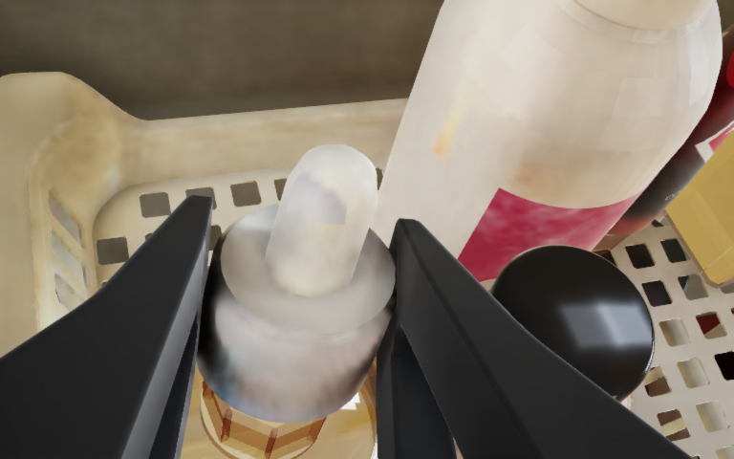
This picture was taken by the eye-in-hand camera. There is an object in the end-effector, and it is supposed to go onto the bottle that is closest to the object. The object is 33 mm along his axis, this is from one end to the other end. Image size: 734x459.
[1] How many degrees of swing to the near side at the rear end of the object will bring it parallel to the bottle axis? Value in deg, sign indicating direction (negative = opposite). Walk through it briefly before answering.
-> If it were straight, the object would be seen about 22° from end-on
It's seen about 37° from end-on
Its rear end leans 37 - 22 = 15° to the far side, so its bottom points to the near side
=> 15
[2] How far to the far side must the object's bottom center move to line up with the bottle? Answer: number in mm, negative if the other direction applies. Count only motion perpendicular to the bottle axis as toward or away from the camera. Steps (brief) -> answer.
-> Bottom at [284, 345], bottle at [274, 368]
Gap along the axis ≈ 5.5 mm
Pushed straight on, it lands at [280, 359]
Its miss has a component of 9.9 px to the far side
Scale that way ≈ 6.65 px/mm
Offset = 9.9 / 6.65 = 1.5 mm
=> -1.5
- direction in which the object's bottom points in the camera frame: [-0.20, 0.70, 0.69]
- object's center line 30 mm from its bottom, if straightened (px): [311, 240]
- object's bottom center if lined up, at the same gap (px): [278, 354]
